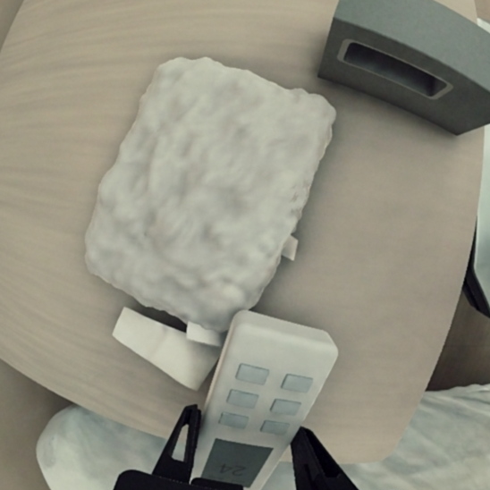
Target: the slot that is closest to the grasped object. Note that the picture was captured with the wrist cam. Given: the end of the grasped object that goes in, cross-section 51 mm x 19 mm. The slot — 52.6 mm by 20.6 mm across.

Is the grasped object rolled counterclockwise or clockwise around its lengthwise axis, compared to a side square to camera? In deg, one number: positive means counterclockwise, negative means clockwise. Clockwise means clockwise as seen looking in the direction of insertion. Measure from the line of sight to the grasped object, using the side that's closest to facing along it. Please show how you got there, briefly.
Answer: Across its leading end, its midline runs from [241, 314] to [333, 338]
Square to the camera, that would run from [243, 308] to [336, 345]
So it's rolled about 19° clockwise
Answer: -19
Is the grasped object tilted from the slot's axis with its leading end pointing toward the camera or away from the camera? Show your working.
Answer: If it were straight, the grasped object would be seen about 113° from end-on
It's seen about 112° from end-on
Its tail end leans 113 - 112 = 1° toward the camera, so its leading end points away from the camera
Answer: Away
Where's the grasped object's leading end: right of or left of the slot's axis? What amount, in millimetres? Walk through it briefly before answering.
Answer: Leading end at [289, 327], slot at [395, 70]
Gap along the axis ≈ 135.7 mm
Pushed straight in, it lands at [373, 56]
Its miss has a component of 24.2 px left
Scale that way ≈ 2.03 px/mm
Offset = 24.2 / 2.03 = 11.9 mm
Answer: Left, 11.9 mm
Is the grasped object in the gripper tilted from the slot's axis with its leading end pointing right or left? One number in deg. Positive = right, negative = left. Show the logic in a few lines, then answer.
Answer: Leading end at [289, 327]
50 mm back along its center line: [256, 405]
If it were straight, that would be at [260, 405]
The difference has a component of 3.0 px left
At about 1.88 px/mm, that's 3.0 / 1.88 = 1.6 mm
Its tail end leans asin(1.6 / 50) = 2° that way, so its leading end points right
Answer: 2
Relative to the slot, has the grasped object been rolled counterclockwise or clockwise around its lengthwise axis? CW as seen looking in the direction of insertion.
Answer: Clockwise
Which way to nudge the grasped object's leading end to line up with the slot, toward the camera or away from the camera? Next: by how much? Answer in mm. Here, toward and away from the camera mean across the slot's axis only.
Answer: Away, 6.8 mm
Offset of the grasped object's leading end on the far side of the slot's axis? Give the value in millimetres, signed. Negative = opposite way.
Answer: -6.8
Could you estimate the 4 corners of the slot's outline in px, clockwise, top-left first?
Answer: [350, 40], [449, 84], [430, 97], [342, 60]
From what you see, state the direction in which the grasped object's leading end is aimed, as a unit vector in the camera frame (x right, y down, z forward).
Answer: [0.34, -0.94, -0.09]
